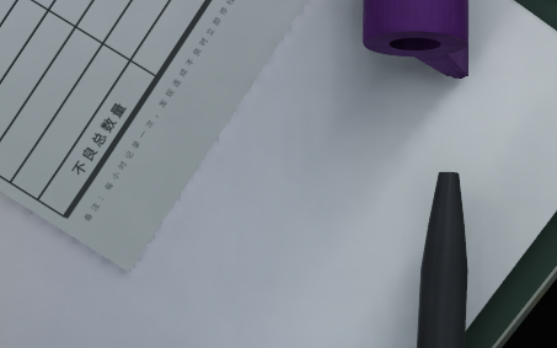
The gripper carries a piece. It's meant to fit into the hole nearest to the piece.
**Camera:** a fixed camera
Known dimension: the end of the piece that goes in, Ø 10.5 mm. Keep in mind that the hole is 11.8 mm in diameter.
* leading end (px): [448, 171]
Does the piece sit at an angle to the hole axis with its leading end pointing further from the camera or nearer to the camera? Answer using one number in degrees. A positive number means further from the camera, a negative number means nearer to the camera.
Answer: -3
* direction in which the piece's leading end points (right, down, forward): [0.06, -0.99, 0.11]
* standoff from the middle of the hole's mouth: 0.0302 m
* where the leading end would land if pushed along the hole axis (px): [449, 40]
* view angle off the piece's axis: 82 degrees
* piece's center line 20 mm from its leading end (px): [444, 260]
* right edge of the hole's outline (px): [441, 44]
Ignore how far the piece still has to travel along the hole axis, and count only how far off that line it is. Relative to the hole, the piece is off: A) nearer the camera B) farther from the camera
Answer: A
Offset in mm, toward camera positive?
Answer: 3.3 mm
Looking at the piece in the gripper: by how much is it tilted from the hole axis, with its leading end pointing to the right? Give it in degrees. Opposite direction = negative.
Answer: +2
